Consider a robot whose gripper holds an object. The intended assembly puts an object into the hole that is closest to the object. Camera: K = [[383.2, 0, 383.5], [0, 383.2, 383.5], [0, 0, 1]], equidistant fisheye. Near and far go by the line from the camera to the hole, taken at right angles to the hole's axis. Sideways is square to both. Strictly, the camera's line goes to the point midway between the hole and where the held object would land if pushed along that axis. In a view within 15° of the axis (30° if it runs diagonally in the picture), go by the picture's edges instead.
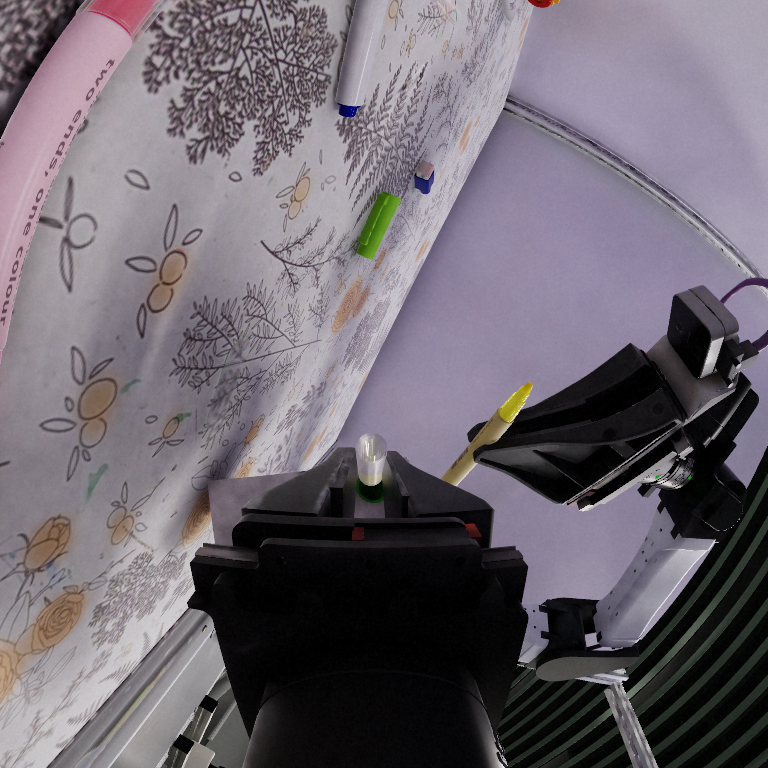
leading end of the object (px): (370, 474)
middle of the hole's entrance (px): (372, 487)
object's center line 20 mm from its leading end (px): (371, 462)
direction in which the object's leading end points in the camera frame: [-0.04, 0.49, 0.87]
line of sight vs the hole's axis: 29.8 deg
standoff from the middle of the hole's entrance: 0.95 cm
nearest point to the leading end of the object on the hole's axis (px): (377, 479)
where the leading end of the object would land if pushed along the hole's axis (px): (366, 482)
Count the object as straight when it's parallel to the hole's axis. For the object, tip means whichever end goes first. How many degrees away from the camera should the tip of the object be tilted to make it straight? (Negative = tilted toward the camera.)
-17.3°
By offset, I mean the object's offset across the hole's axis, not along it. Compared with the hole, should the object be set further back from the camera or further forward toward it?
Further forward
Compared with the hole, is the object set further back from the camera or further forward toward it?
Further back
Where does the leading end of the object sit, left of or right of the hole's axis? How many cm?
0.42 cm left
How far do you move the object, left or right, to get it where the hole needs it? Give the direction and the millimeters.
4.2 mm right
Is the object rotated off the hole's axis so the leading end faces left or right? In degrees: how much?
7.3 deg right
